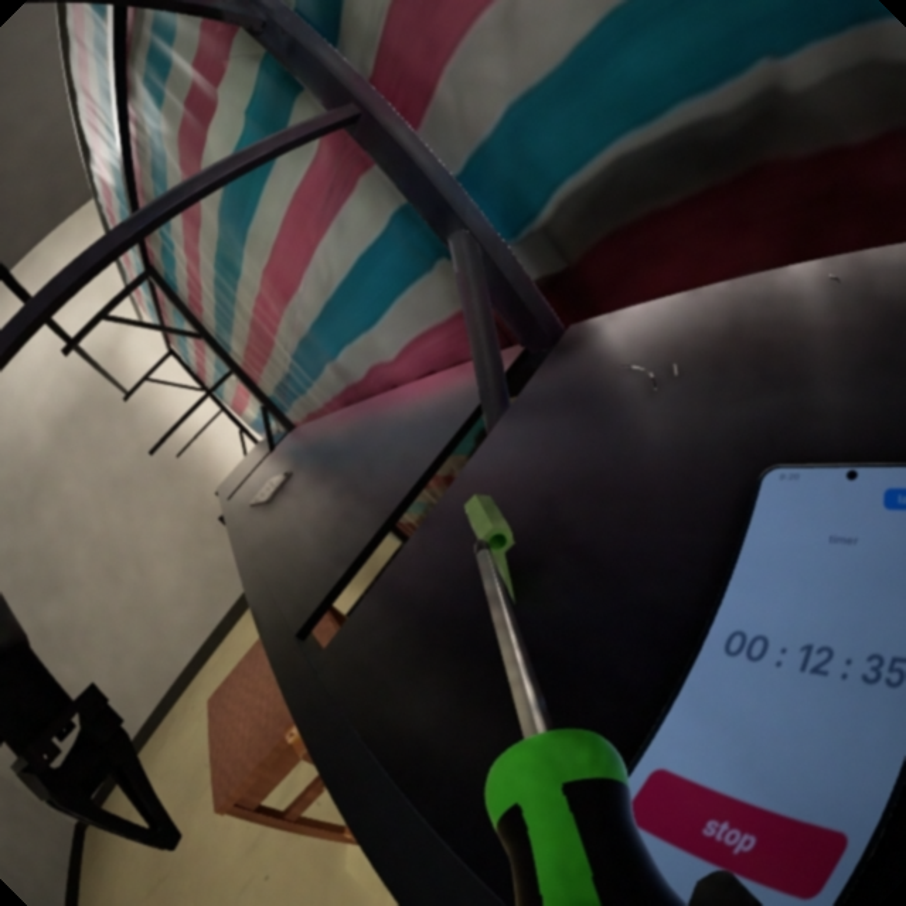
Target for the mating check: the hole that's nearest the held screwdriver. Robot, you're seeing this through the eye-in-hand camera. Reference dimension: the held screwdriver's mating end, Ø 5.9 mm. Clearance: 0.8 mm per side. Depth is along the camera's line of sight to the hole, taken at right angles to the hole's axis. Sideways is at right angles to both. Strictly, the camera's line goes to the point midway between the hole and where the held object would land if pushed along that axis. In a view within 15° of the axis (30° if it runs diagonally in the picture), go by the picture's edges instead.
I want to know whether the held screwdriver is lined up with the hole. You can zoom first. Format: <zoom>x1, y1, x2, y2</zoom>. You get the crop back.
<zoom>380, 490, 530, 640</zoom>
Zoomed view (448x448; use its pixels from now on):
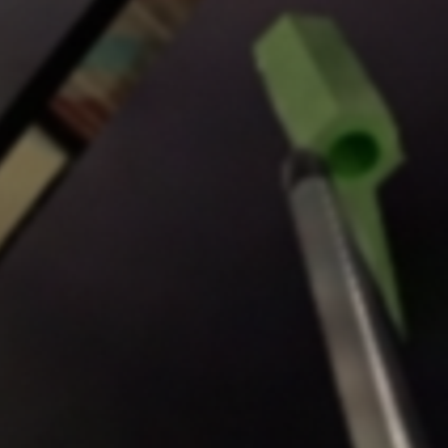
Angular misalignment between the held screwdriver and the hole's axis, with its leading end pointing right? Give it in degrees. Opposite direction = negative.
3
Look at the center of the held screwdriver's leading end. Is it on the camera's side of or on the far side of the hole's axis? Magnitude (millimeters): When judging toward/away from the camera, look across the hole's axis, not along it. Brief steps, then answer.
Leading end at (299, 150), hole at (353, 155)
Gap along the axis ≈ 1.6 mm
Pushed straight in, it lands at (296, 144)
Its miss has a component of 35.4 px towards the camera
Scale that way ≈ 6.13 px/mm
Offset = 35.4 / 6.13 = 5.8 mm
Answer: 5.8 mm to the camera's side
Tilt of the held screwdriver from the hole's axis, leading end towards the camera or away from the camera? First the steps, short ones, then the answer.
If it were straight, the held screwdriver would be seen about 35° from end-on
It's seen about 22° from end-on
Its rear end leans 35 - 22 = 13° towards the camera, so its leading end points away from the camera
Answer: Away
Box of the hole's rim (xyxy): [327, 131, 379, 178]
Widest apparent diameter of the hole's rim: 55 px
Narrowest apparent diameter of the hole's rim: 44 px
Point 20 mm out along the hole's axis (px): (399, 240)
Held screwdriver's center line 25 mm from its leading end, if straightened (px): (352, 262)
